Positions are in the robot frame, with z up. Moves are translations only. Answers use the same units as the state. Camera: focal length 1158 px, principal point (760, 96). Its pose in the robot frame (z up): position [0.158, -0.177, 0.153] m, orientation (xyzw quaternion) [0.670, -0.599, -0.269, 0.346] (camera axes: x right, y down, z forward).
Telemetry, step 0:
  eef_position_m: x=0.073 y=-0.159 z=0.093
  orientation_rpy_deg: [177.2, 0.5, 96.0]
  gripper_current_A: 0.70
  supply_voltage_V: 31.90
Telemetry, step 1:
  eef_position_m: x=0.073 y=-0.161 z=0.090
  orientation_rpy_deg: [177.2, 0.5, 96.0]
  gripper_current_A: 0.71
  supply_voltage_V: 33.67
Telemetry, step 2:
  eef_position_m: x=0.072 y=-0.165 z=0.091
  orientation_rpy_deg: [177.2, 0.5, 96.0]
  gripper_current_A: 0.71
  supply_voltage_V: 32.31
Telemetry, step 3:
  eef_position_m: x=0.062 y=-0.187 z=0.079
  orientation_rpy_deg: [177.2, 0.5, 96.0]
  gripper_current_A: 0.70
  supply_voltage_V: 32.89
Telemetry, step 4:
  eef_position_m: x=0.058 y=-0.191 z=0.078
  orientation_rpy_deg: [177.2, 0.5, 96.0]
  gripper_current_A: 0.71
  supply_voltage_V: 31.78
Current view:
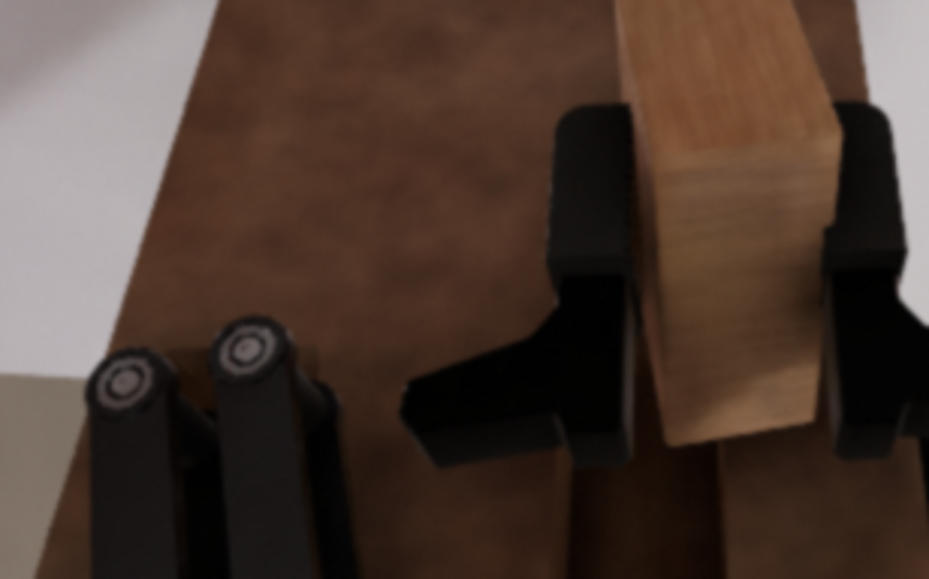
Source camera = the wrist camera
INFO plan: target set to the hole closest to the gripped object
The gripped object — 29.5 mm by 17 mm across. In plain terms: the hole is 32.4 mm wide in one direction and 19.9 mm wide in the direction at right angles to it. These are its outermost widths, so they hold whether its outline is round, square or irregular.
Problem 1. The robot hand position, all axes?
x=0.058 y=-0.191 z=0.078
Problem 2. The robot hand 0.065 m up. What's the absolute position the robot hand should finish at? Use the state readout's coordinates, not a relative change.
x=0.058 y=-0.191 z=0.143
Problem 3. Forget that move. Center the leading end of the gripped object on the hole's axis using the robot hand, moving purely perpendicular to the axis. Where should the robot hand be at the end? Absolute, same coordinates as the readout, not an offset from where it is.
x=0.057 y=-0.182 z=0.090
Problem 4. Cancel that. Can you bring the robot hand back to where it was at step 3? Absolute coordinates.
x=0.062 y=-0.187 z=0.079
